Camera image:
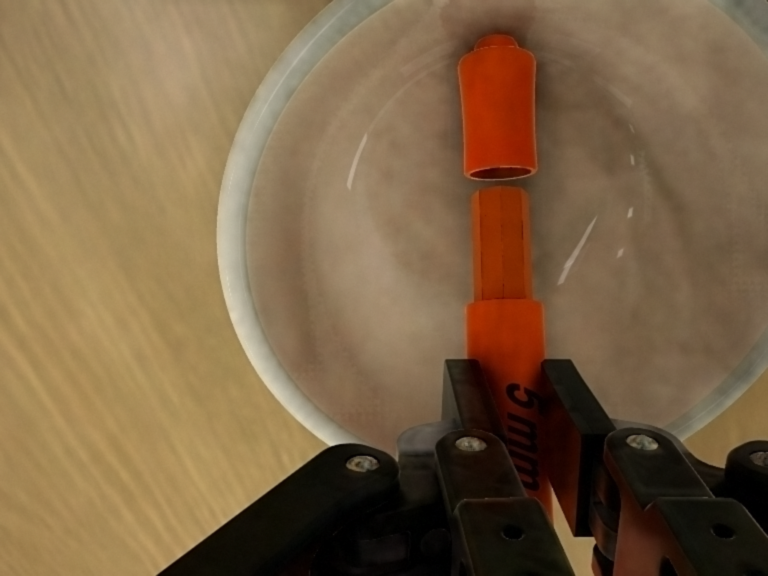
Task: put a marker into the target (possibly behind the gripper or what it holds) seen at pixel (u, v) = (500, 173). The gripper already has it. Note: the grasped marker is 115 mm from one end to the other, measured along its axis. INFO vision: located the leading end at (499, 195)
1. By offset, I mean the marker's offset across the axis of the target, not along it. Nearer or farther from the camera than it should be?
nearer
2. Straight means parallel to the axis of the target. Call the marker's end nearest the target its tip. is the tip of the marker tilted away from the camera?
yes
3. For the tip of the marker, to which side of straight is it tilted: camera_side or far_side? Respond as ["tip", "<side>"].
["tip", "far_side"]
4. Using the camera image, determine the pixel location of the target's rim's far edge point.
(500, 179)
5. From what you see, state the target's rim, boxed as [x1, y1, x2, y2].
[470, 167, 531, 179]
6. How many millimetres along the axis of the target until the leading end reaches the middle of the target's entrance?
5.7 mm
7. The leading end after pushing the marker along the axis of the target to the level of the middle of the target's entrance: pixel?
(498, 171)
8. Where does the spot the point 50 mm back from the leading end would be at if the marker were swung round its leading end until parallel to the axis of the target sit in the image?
(507, 405)
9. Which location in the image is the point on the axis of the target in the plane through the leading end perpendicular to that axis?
(501, 196)
